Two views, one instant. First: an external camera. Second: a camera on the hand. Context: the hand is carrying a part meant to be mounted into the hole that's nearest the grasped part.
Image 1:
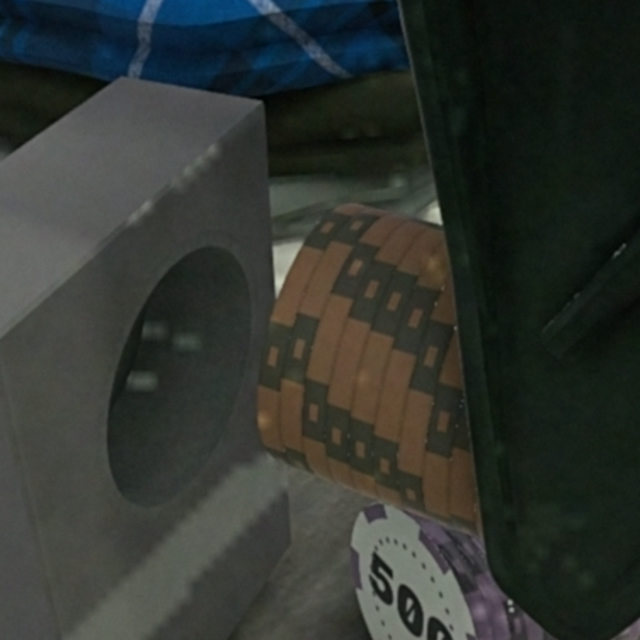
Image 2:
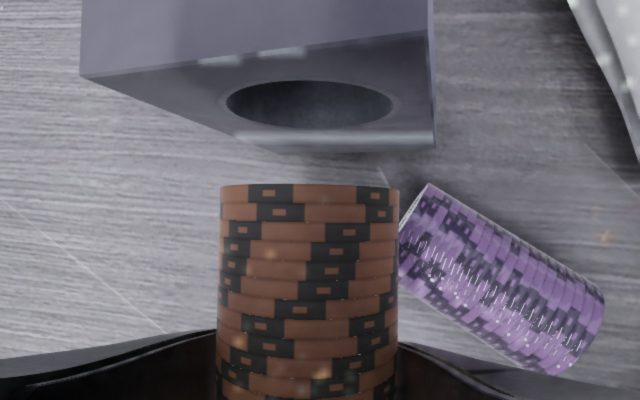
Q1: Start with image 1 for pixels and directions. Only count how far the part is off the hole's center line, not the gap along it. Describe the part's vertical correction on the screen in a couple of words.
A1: Move it down
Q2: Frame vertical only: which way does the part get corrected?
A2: Toward the bottom
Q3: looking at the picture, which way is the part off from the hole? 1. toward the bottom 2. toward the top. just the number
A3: 2
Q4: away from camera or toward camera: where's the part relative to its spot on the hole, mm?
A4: toward camera, 5.3 mm
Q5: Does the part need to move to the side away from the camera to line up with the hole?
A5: Yes
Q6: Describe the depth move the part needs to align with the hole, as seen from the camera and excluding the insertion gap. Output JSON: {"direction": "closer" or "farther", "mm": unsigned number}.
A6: {"direction": "farther", "mm": 5.3}
